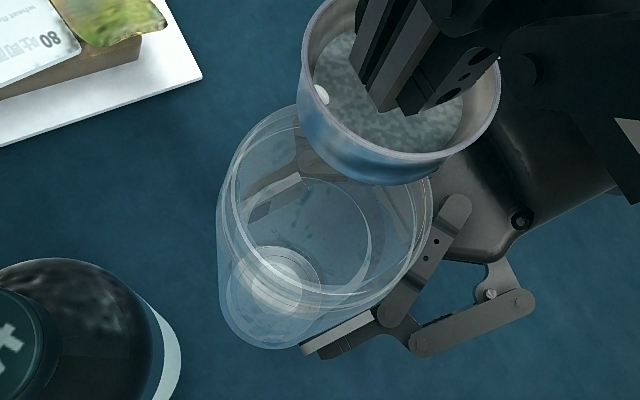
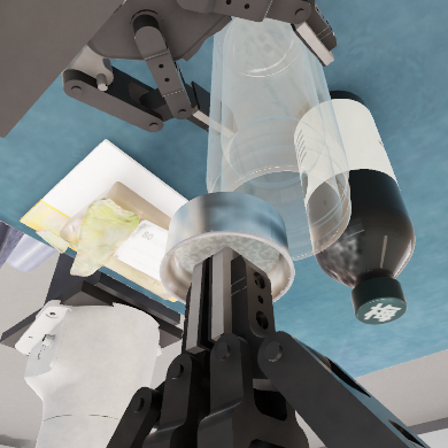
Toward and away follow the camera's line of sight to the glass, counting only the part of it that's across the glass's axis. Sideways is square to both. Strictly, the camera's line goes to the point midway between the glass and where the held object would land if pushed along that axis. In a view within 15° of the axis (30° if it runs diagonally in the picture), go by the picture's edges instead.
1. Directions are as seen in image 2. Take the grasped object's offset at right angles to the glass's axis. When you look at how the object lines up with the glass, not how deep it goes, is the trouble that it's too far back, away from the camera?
No

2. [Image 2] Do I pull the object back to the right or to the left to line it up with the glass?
right
